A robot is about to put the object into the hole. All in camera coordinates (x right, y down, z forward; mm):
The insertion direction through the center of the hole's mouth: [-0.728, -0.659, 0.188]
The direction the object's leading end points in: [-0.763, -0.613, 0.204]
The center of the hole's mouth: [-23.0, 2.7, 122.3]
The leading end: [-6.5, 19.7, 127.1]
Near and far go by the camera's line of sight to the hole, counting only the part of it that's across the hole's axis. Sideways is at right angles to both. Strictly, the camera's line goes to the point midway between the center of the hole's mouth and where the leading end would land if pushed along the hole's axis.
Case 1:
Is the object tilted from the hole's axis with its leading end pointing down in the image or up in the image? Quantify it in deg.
3° down
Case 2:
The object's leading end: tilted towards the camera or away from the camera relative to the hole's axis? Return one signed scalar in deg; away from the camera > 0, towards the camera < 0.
1
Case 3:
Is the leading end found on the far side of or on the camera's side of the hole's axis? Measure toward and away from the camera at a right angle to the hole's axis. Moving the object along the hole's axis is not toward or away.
far side
